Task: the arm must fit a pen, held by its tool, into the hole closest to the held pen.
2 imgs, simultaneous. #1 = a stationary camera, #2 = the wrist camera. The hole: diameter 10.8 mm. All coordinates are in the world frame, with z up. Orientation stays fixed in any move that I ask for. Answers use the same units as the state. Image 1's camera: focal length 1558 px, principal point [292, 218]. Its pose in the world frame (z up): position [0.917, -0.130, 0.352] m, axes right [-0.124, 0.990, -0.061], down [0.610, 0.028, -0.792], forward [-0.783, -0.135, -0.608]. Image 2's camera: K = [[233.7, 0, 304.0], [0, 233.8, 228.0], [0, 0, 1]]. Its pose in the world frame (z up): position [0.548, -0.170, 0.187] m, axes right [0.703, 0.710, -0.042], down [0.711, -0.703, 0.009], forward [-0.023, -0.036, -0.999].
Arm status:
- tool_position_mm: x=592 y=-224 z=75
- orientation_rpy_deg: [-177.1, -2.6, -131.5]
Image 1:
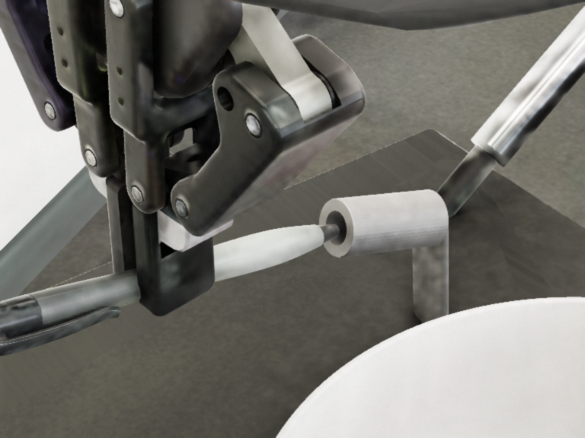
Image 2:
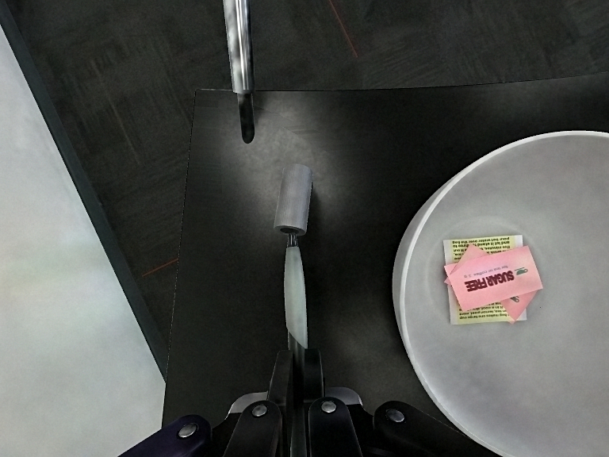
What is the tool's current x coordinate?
592
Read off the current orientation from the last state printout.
[-177.1, -2.6, -131.5]
